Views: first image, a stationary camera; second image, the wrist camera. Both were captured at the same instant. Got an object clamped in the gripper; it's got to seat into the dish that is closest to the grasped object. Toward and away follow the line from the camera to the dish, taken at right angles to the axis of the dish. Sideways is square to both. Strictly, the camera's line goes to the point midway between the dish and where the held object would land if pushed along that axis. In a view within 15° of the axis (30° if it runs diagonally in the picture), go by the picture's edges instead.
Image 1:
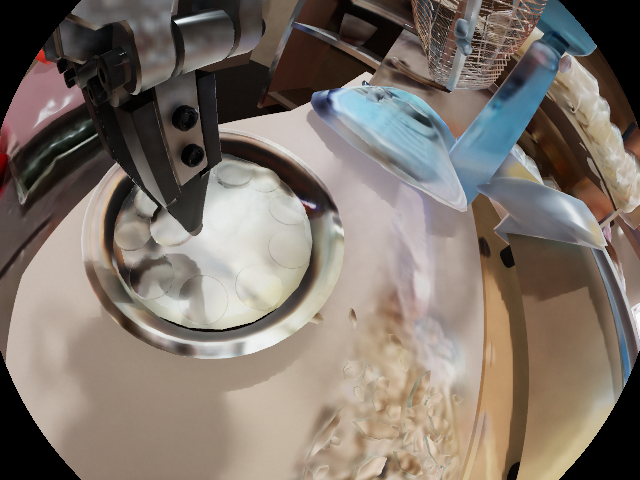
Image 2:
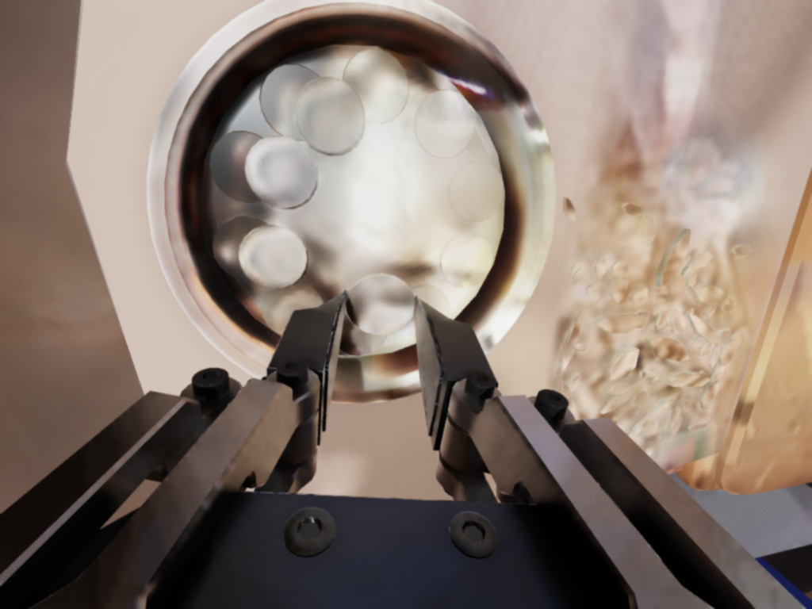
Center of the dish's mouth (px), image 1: (214, 205)
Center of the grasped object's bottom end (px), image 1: (176, 220)
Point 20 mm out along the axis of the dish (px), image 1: (216, 177)
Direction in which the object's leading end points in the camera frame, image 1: [-0.14, 0.43, 0.89]
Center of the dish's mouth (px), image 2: (375, 225)
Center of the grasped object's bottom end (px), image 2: (380, 303)
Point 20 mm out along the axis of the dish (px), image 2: (384, 232)
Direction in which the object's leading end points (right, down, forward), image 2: [-0.05, -0.52, 0.85]
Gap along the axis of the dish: 14 mm
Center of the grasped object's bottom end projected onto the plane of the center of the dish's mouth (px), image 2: (374, 293)
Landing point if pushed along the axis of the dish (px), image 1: (179, 237)
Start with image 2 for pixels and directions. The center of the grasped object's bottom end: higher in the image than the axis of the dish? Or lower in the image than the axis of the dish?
Lower
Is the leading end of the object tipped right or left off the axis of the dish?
Right
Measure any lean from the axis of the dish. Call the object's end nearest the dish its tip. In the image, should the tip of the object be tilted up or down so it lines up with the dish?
down
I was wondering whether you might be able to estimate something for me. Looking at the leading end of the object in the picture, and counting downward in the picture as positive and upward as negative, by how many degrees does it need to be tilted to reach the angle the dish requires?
+13°
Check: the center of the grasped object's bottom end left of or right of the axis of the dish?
Left
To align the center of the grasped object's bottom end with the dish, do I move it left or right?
Right
